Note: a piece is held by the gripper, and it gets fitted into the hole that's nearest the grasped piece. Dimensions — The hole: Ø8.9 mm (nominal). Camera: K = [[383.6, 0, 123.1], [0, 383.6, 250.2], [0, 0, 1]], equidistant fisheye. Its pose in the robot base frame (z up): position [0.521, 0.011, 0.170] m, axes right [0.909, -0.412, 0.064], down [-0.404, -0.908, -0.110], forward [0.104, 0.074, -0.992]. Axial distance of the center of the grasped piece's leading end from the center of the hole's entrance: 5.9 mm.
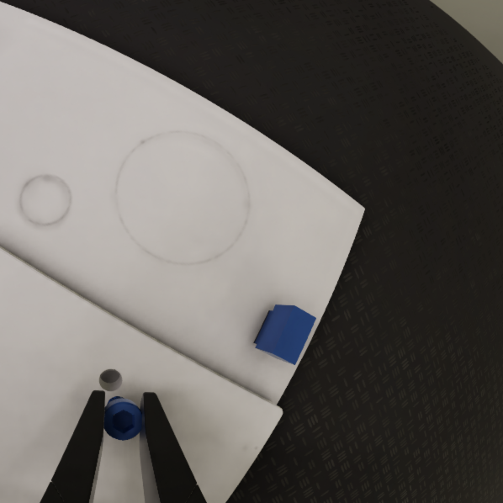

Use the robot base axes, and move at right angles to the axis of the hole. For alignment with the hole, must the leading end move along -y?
no

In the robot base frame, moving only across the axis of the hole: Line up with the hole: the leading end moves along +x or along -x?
+x

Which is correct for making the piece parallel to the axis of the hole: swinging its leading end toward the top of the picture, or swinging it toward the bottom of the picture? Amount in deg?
up, 7°

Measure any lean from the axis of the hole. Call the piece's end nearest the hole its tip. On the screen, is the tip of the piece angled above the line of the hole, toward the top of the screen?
No

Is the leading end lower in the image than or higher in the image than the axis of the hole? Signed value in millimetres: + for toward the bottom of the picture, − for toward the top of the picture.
9.1

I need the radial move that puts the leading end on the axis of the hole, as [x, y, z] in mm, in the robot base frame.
[1.6, 9.3, 0.0]

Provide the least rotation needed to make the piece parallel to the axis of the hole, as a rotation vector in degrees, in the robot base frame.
[6, -4, 0]

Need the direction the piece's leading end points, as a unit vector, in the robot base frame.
[-0.07, -0.10, -0.99]
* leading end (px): (117, 406)
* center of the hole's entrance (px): (110, 380)
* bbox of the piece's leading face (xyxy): [106, 395, 128, 416]
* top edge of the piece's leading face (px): (117, 395)
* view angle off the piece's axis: 11°
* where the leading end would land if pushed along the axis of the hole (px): (116, 402)
